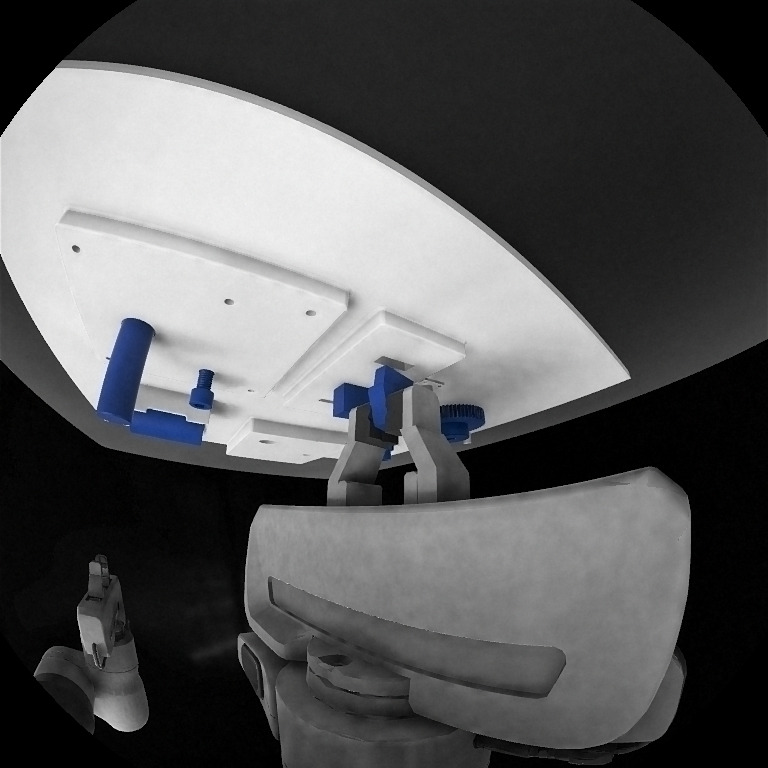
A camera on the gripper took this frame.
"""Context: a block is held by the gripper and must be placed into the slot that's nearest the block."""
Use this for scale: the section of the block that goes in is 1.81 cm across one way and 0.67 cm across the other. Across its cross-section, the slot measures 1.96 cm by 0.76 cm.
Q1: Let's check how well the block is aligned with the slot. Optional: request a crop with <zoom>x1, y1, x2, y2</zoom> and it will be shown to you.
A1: <zoom>340, 310, 440, 410</zoom>
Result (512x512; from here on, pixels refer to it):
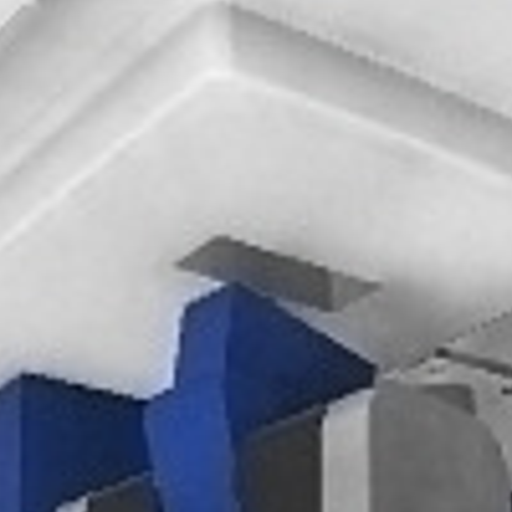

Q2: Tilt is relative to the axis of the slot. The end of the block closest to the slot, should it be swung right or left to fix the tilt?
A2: It should be swung left.

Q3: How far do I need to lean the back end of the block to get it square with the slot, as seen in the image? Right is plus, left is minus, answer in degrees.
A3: 7.2°

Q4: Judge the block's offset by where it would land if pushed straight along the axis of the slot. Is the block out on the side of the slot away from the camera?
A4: No

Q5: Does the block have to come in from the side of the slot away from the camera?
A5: No

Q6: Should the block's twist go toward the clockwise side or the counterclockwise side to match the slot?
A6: counterclockwise

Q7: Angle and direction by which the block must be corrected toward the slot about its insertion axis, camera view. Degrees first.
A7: 7.3° counterclockwise

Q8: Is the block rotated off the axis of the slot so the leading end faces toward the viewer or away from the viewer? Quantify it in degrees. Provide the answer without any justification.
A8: away, 7.7°

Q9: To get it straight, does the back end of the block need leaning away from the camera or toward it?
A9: Away from the camera
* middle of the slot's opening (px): (279, 278)
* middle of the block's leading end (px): (282, 336)
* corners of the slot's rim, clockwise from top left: (170, 268), (218, 236), (385, 287), (334, 316)
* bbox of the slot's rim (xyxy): [170, 236, 385, 316]
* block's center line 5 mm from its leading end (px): (277, 385)
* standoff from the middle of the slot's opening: 7.6 mm
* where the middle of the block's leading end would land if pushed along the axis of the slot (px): (278, 260)
